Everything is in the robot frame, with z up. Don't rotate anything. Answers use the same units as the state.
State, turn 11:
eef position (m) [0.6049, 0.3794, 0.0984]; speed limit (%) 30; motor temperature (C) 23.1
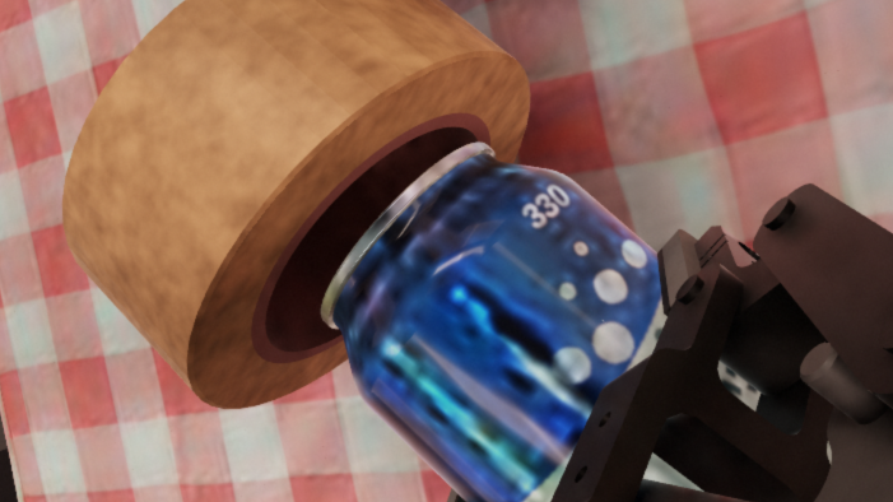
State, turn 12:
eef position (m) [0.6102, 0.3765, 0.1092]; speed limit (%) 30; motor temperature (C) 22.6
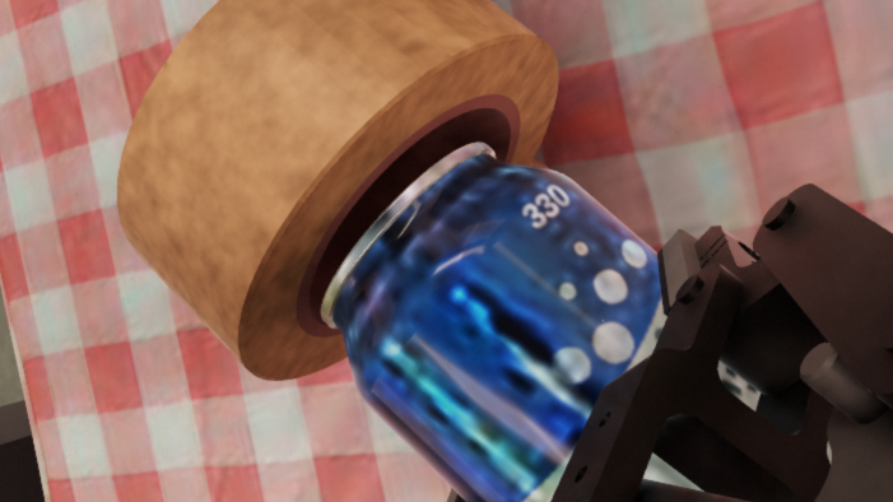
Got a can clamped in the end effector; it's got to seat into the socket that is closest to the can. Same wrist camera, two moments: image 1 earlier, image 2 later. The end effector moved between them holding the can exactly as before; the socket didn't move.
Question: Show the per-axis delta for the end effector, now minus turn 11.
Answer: [0.0053, -0.0029, 0.0108]
